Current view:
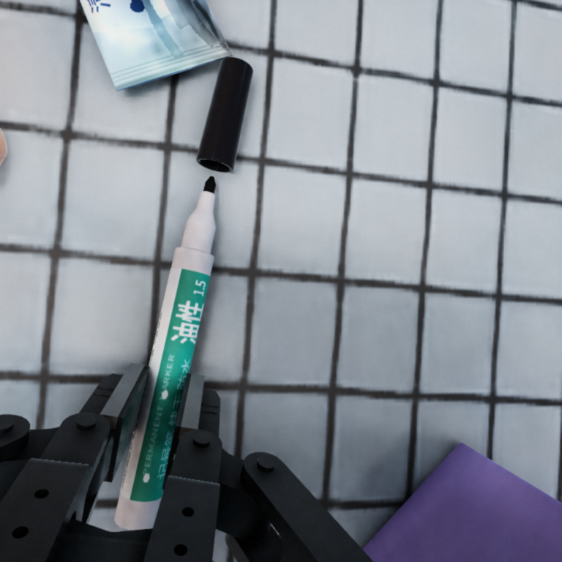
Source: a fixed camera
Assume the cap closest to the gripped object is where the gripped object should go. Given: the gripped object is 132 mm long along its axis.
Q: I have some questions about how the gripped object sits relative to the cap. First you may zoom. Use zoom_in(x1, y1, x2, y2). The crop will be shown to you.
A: zoom_in(150, 130, 270, 250)
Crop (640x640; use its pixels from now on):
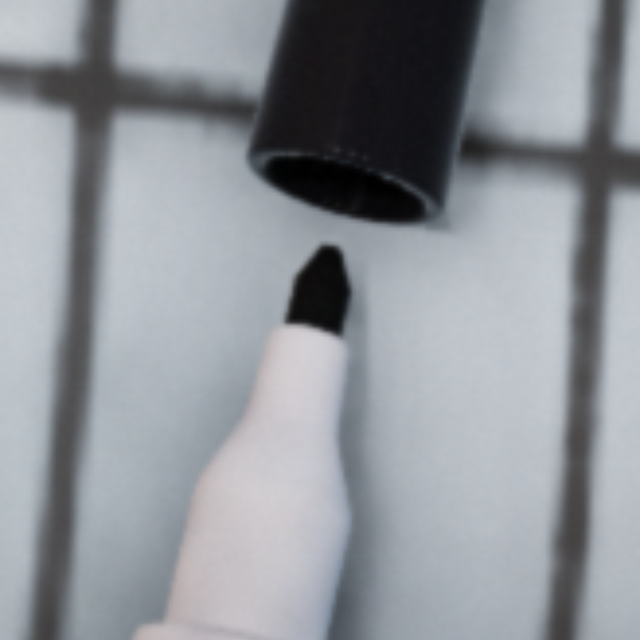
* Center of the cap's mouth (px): (345, 189)
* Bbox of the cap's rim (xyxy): [266, 156, 424, 220]
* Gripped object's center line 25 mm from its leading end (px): (259, 568)
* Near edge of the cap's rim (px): (350, 166)
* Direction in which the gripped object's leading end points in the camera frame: [0.19, -0.97, 0.13]
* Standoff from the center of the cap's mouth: 3.8 mm
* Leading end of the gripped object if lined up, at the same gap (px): (333, 239)
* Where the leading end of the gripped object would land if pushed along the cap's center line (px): (342, 199)
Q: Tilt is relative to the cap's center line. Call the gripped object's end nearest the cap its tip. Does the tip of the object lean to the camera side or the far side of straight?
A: It leans to the far side, by 4°.
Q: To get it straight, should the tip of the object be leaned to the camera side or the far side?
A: Lean it 4° to the camera side.
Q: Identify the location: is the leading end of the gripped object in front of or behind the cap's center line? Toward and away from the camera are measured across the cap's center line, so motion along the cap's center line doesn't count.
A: Behind
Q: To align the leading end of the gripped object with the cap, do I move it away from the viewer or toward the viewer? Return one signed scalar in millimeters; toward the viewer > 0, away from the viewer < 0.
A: 2.8
